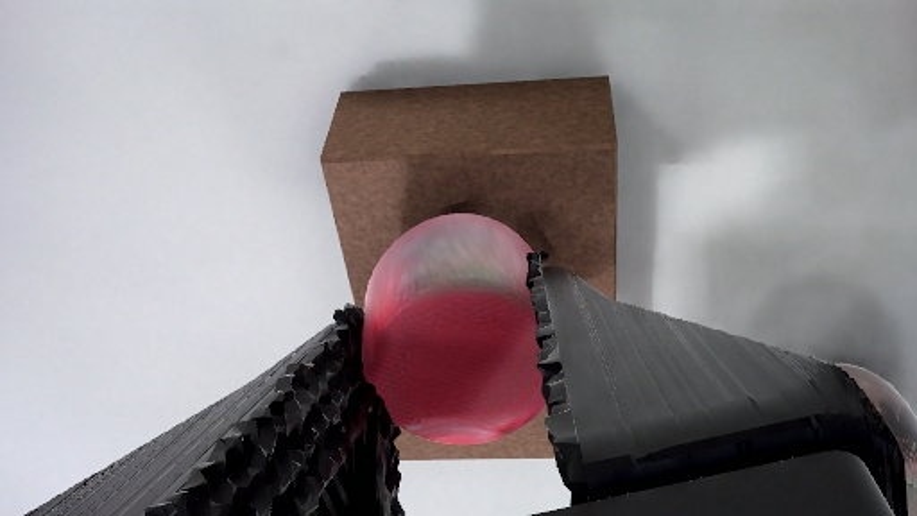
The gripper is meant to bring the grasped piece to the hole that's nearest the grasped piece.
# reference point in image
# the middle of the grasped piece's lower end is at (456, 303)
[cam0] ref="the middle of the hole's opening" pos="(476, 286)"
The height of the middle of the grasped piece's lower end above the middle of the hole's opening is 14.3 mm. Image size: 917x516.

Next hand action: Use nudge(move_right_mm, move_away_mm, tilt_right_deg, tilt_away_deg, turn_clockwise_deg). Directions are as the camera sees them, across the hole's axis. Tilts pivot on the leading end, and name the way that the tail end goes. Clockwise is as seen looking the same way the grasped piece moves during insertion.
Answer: nudge(2.9, 8.9, -8, 0, 0)

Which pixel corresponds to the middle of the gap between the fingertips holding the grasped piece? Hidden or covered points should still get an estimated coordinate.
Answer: (461, 322)

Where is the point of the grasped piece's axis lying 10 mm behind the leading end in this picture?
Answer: (461, 351)

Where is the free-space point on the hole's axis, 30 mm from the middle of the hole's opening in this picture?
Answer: (466, 423)

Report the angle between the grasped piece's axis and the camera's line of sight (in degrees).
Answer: 44°

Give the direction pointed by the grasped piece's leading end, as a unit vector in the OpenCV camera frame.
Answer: [-0.07, -0.65, 0.75]

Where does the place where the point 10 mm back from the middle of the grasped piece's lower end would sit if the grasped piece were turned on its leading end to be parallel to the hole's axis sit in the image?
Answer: (452, 351)

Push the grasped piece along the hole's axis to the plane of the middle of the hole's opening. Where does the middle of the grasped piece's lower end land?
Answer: (461, 244)
